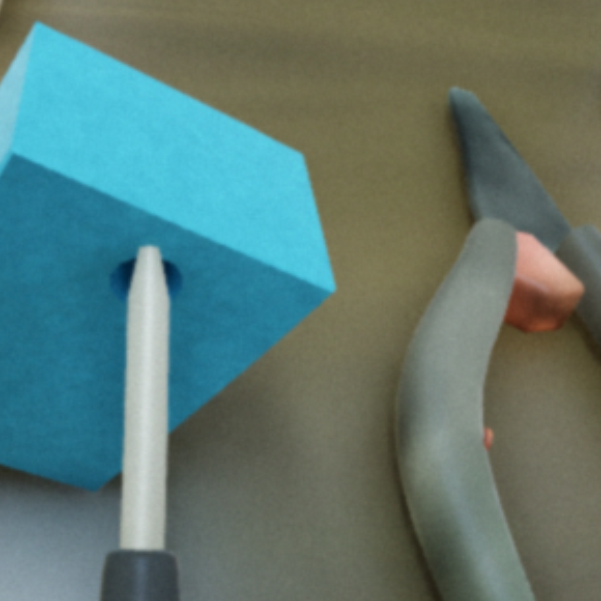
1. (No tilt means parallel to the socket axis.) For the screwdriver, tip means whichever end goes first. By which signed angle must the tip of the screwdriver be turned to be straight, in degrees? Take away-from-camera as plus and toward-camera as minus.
+26°
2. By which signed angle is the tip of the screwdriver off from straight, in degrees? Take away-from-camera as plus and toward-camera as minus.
-26°
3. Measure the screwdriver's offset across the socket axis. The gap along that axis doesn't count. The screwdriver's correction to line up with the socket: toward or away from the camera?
Away
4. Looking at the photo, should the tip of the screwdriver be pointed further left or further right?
It should be pointed further left.
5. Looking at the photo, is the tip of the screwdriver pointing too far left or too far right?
It's pointing too far right.
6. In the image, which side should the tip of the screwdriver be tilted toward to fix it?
Left
